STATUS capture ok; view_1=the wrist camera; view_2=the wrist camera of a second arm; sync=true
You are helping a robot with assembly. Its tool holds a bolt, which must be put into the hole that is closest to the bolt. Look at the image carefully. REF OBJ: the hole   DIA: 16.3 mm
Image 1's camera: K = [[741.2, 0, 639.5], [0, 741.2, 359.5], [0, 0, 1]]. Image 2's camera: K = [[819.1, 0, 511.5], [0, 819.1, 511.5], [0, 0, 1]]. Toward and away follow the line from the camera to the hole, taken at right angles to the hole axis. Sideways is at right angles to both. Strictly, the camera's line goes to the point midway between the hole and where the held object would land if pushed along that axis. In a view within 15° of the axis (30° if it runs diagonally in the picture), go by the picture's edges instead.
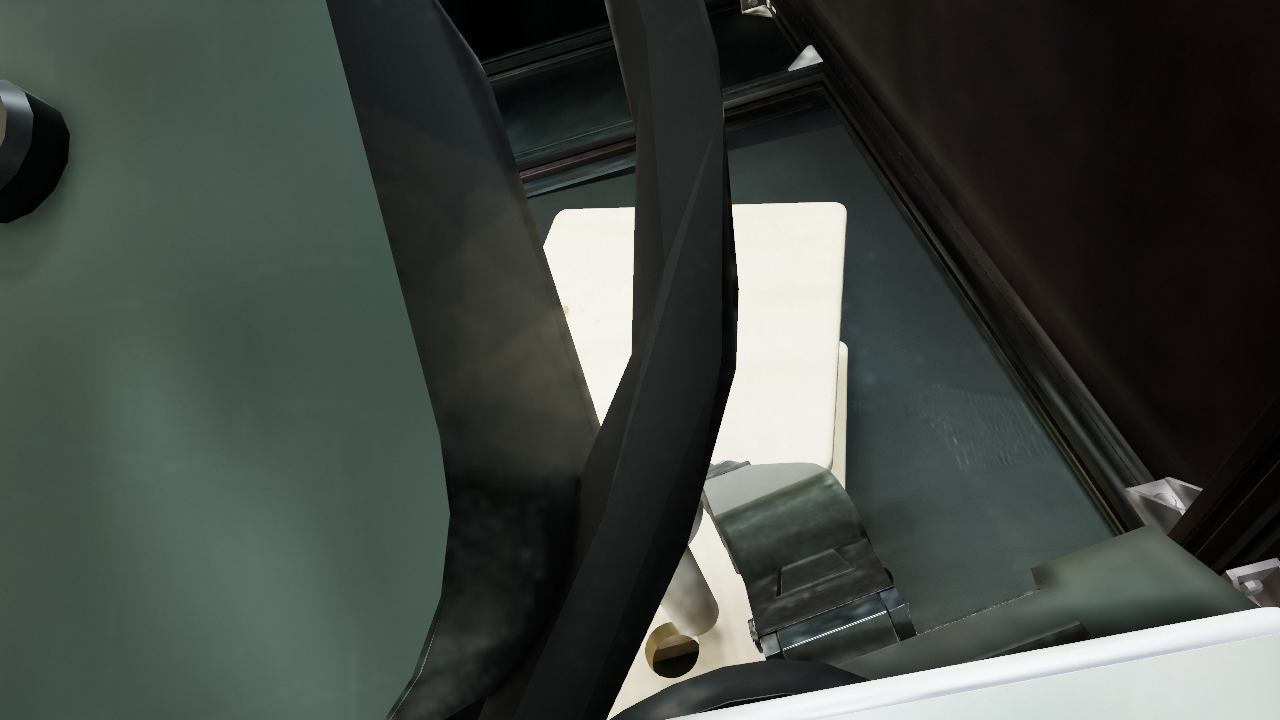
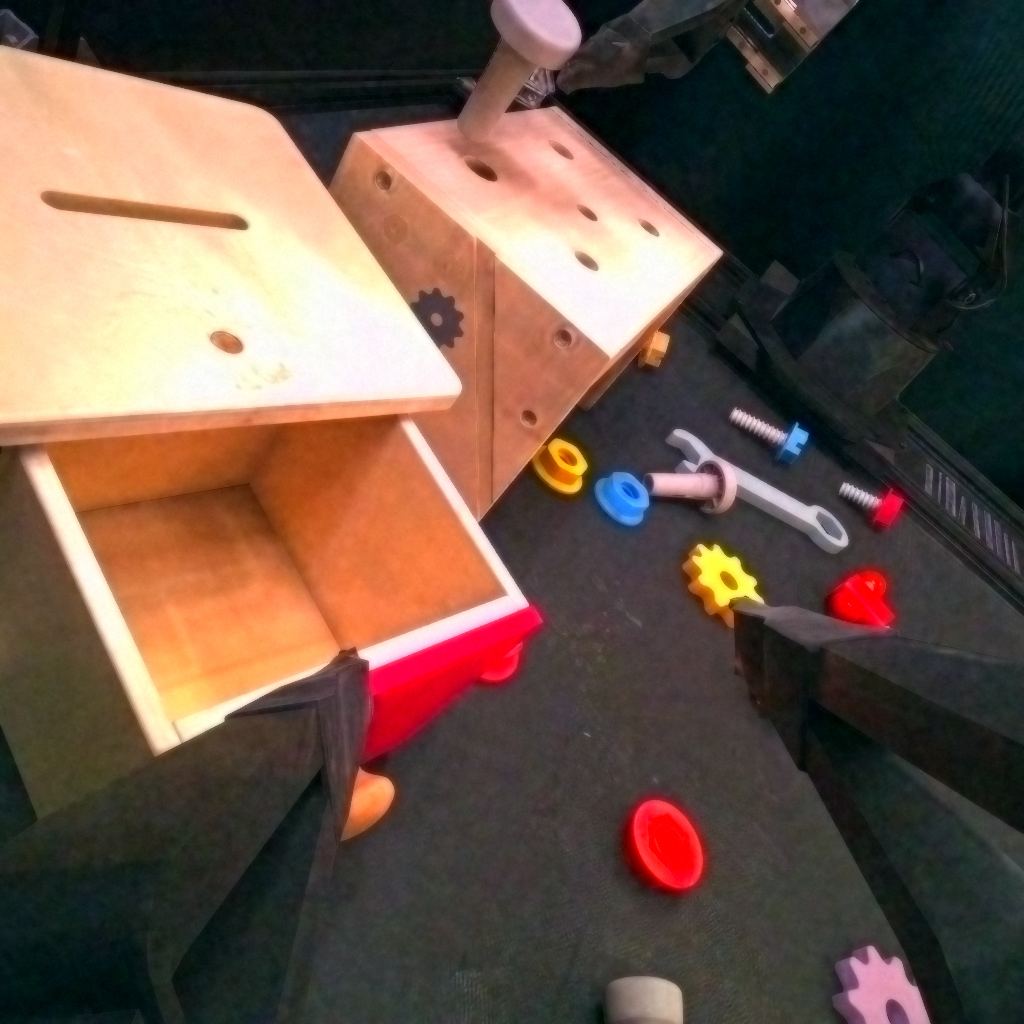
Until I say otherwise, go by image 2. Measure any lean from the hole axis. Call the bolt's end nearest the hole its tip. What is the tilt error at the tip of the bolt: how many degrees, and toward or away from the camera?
14° away from the camera

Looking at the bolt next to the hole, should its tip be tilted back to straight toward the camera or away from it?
Its tip should be tilted back toward the camera.
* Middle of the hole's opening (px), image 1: [672, 649]
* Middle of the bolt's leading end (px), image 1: [696, 615]
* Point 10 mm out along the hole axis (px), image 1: [665, 638]
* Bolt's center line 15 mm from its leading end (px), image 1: [679, 586]
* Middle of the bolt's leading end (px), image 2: [471, 129]
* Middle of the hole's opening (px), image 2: [480, 168]
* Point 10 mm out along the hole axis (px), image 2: [492, 147]
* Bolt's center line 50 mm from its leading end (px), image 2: [536, 24]
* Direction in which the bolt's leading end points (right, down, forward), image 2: [-0.51, 0.41, 0.76]
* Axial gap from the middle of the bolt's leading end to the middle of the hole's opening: 11 mm
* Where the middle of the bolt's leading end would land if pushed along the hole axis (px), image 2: [458, 153]
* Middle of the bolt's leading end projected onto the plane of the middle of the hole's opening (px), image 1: [702, 628]
